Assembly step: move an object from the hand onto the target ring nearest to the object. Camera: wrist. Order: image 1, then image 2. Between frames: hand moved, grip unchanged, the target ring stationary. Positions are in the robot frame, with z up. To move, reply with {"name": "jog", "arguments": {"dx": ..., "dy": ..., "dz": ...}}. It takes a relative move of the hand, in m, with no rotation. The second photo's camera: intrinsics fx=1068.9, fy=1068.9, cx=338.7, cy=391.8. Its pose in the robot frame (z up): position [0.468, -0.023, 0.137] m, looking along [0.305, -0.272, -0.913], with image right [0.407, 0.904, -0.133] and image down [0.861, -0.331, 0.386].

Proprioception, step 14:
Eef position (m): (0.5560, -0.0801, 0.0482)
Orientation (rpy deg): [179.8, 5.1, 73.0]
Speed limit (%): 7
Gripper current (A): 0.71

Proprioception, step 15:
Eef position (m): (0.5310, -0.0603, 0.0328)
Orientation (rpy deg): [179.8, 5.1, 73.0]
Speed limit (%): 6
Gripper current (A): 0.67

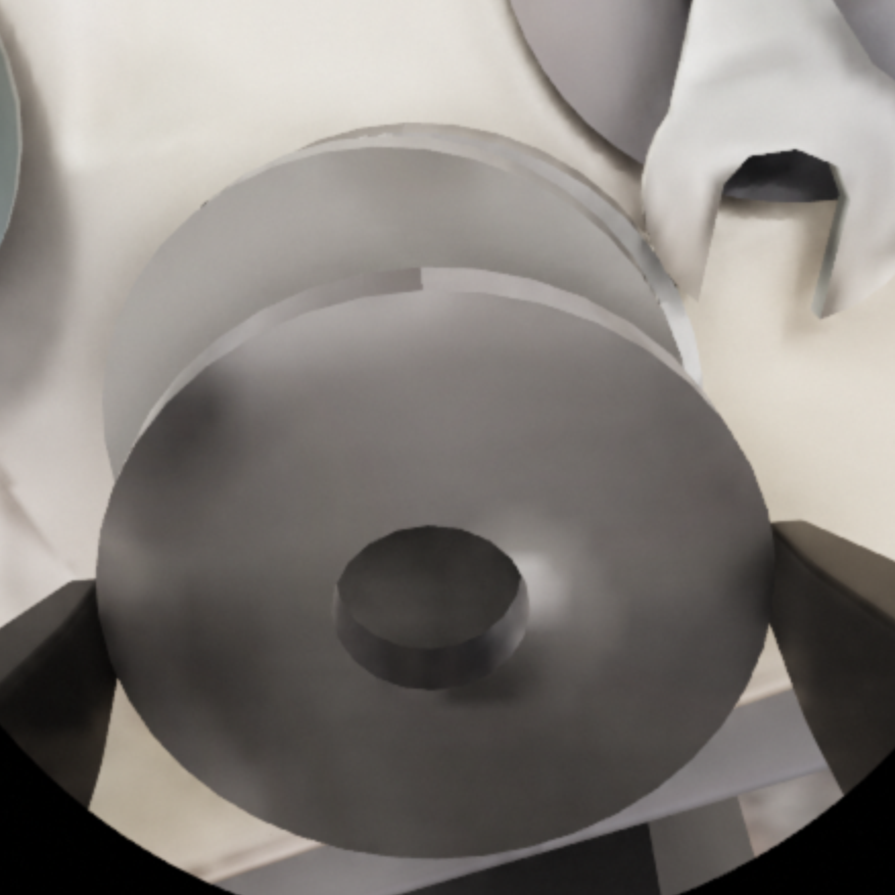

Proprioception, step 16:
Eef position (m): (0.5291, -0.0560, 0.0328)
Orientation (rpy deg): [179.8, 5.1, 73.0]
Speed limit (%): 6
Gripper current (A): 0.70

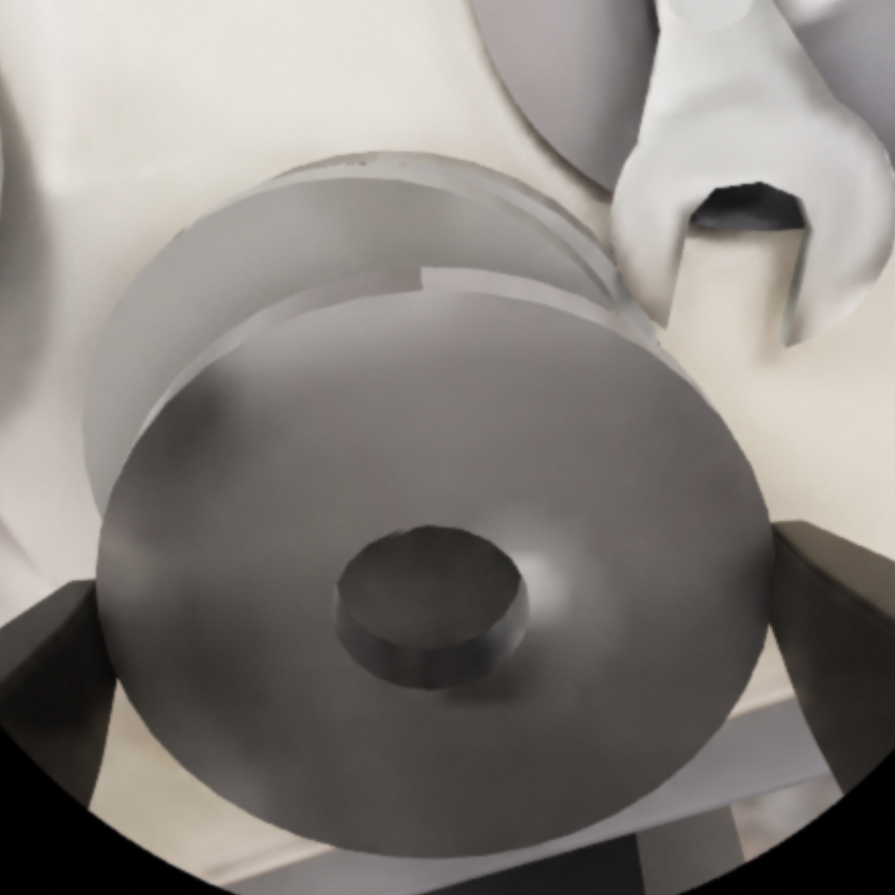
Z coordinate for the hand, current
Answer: 0.0328 m

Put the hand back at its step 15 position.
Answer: {"name": "jog", "arguments": {"dx": 0.0019, "dy": -0.0043, "dz": 0.0000}}

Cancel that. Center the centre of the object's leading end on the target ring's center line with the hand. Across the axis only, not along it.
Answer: {"name": "jog", "arguments": {"dx": -0.0092, "dy": -0.0062, "dz": 0.0000}}
